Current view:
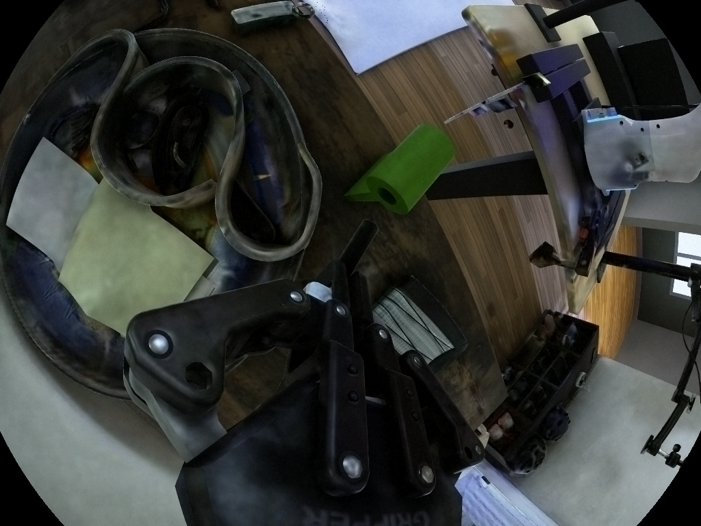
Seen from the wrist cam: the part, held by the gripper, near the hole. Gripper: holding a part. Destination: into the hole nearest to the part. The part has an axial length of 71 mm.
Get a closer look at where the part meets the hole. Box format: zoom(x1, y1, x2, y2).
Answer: zoom(310, 150, 430, 270)
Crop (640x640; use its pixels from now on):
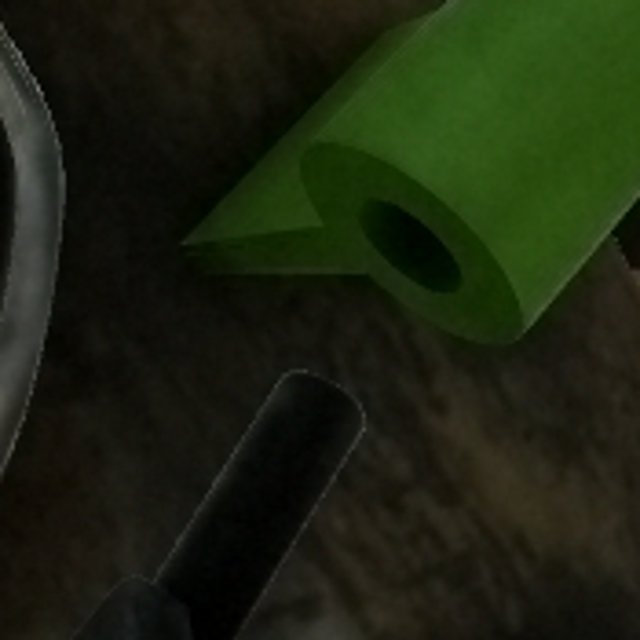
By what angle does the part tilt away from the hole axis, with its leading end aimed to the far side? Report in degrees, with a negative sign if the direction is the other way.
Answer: -1
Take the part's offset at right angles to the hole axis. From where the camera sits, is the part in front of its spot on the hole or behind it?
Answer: in front
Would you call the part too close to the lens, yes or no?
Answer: Yes
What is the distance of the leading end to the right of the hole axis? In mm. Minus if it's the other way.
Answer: 4
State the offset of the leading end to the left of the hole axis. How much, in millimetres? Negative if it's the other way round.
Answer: -4
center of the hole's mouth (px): [408, 247]
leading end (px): [330, 390]
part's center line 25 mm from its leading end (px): [201, 596]
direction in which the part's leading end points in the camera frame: [0.53, -0.85, 0.07]
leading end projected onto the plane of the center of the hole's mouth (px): [446, 259]
